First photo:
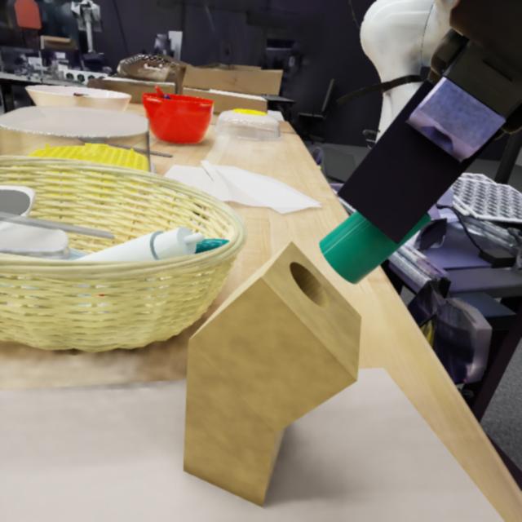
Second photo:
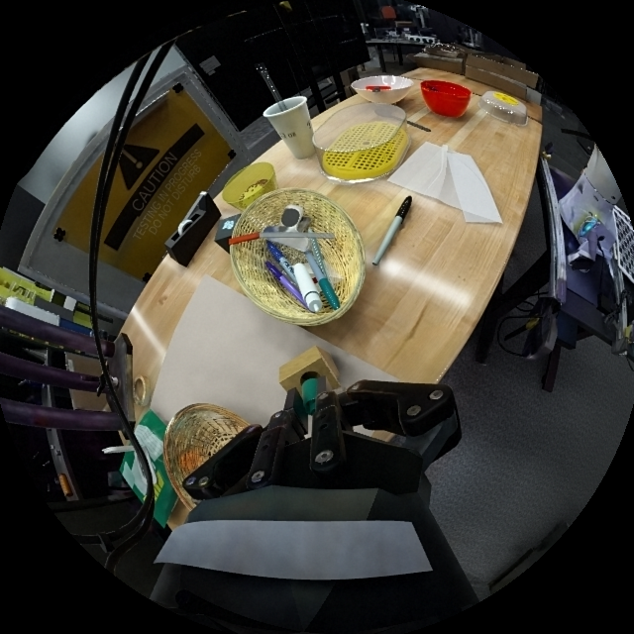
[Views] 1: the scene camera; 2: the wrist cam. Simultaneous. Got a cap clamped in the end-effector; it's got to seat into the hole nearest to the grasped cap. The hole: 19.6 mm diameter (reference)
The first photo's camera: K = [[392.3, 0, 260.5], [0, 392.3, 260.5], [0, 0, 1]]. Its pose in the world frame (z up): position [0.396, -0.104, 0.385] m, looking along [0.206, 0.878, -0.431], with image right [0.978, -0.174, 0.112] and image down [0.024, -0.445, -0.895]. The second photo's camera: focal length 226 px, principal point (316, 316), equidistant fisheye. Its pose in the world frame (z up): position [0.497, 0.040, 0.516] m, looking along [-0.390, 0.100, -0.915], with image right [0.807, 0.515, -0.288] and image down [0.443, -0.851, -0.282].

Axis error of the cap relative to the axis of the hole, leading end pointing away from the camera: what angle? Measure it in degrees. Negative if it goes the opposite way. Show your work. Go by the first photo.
If it were straight, the cap would be seen about 76° from end-on
It's seen about 72° from end-on
Its rear end leans 76 - 72 = 4° closer to the camera, so its leading end points farther from the camera
So: 4
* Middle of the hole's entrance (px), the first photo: (309, 284)
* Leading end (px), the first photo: (339, 261)
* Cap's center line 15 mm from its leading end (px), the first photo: (374, 232)
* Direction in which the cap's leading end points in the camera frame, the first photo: [-0.65, 0.62, 0.44]
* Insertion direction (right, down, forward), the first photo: [-0.69, 0.62, 0.38]
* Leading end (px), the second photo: (312, 388)
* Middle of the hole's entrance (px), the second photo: (310, 380)
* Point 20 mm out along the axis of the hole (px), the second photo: (313, 391)
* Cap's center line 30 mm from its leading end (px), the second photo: (315, 407)
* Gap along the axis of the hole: 13.0 mm
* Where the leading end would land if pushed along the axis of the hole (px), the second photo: (310, 381)
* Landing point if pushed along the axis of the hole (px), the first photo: (310, 285)
